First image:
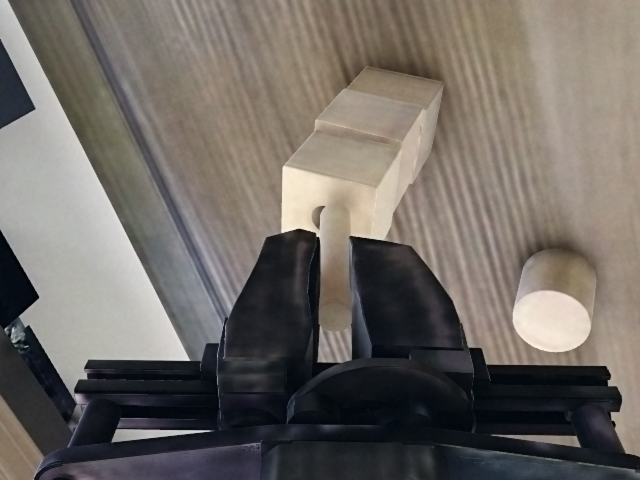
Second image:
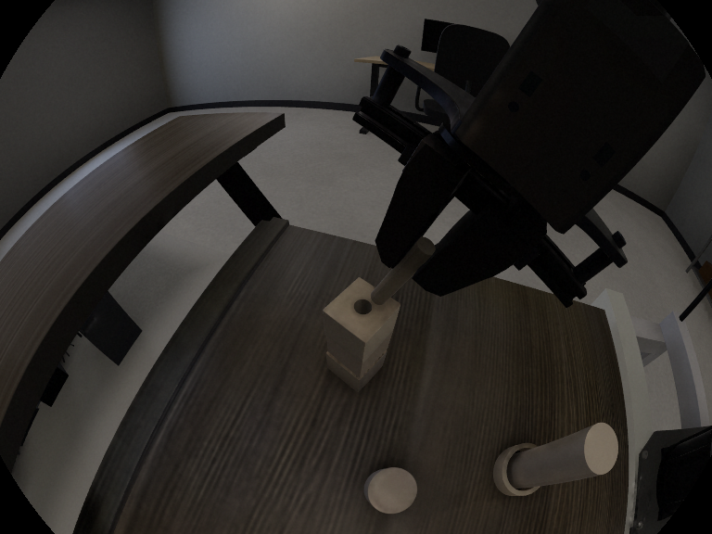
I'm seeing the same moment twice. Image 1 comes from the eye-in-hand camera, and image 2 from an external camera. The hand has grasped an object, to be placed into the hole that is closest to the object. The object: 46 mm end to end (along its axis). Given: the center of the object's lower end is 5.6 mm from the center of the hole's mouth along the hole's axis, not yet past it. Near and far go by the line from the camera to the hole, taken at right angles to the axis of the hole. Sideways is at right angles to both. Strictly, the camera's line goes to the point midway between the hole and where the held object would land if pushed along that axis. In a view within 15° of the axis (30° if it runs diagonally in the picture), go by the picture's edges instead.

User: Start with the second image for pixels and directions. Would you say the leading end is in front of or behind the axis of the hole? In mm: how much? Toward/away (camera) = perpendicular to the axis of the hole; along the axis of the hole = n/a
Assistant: behind, 2.9 mm
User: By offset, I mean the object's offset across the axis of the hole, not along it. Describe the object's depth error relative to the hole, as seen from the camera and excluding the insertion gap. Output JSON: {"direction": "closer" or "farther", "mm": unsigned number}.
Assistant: {"direction": "farther", "mm": 2.9}
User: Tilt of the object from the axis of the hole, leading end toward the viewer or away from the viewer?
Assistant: away
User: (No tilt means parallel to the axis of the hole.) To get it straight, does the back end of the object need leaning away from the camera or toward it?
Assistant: Away from the camera
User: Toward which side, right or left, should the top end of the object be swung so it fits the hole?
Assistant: left
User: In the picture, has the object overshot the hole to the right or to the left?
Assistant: It has overshot to the right.
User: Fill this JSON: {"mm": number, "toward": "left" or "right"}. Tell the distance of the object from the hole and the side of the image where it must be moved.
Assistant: {"mm": 7.0, "toward": "left"}
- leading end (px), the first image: (335, 215)
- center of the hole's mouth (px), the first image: (326, 219)
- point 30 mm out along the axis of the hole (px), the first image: (286, 277)
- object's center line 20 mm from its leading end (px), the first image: (335, 254)
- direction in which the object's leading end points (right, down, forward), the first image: [0.02, -0.53, 0.85]
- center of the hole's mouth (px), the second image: (363, 306)
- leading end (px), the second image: (378, 297)
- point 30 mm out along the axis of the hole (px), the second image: (367, 267)
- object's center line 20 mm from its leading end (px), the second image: (395, 278)
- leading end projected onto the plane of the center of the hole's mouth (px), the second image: (377, 304)
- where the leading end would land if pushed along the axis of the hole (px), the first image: (341, 206)
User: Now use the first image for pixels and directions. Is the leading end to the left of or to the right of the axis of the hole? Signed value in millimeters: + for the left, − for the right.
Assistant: -1.6
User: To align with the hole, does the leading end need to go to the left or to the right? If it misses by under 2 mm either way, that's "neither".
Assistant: neither
